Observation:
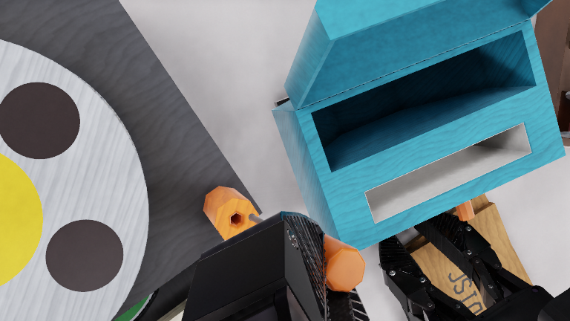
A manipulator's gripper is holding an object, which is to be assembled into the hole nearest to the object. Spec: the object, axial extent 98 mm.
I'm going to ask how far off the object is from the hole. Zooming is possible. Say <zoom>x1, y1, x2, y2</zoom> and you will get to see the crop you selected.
<zoom>190, 180, 290, 280</zoom>
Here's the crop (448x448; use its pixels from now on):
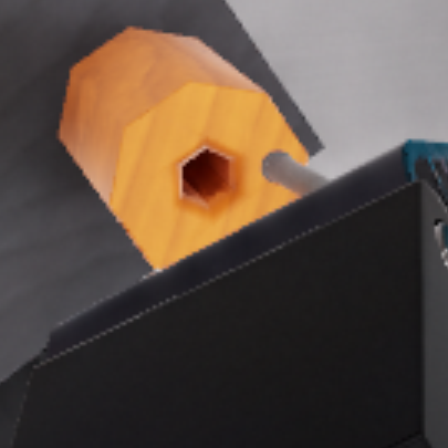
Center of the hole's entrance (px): [210, 180]
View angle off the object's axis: 20.5°
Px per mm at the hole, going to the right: 8.6
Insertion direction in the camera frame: [-0.27, -0.10, 0.96]
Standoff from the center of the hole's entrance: 23.7 mm
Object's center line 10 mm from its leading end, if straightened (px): [293, 182]
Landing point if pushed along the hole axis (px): [228, 124]

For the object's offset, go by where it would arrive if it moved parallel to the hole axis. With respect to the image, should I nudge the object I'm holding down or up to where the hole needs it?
down

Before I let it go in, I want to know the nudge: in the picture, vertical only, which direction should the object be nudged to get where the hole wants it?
Down

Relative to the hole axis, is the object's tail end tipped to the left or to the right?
Right

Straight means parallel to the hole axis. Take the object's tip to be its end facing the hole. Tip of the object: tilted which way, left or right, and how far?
5.5° to the left
